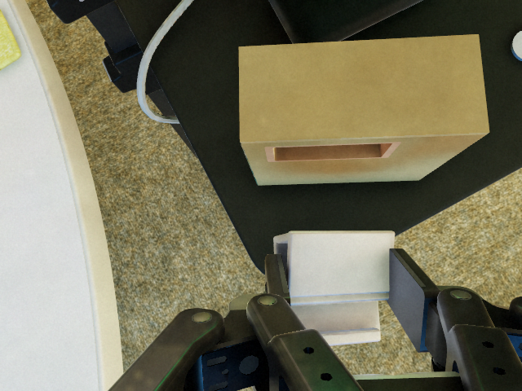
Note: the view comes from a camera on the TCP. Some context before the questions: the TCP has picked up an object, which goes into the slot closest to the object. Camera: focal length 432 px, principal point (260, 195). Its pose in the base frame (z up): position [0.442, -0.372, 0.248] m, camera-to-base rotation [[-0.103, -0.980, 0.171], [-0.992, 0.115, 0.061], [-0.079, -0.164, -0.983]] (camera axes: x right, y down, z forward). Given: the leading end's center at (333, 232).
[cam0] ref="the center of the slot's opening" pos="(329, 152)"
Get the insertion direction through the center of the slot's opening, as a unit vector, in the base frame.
[1.00, -0.08, 0.00]

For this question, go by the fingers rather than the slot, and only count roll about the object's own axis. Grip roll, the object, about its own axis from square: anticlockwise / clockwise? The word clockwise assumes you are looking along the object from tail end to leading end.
Clockwise

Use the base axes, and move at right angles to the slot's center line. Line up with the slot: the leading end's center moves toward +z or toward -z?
+z

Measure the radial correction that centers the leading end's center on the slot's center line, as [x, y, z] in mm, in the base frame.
[0.0, 0.2, 3.9]

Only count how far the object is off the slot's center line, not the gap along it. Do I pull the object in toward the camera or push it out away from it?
Pull it in toward the camera, 3.9 mm.

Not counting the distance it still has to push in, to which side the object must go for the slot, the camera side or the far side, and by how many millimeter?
To the camera side, 3.9 mm.

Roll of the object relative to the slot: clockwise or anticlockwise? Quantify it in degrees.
21° clockwise

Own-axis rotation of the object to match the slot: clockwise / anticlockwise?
Anticlockwise

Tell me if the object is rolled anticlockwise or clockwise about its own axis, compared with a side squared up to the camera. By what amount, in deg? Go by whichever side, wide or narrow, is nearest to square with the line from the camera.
27° clockwise

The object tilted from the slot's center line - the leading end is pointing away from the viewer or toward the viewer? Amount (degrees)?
0°

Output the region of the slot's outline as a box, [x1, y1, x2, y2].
[272, 143, 392, 161]

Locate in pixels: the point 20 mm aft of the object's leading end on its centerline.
(336, 285)

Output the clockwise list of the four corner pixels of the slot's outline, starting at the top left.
(272, 147), (392, 143), (381, 157), (274, 161)

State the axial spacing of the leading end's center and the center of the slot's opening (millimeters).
31.0

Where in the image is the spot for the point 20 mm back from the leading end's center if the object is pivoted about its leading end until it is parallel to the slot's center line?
(335, 285)

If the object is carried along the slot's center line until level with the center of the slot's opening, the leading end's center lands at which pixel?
(329, 155)

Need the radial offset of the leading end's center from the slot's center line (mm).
3.9
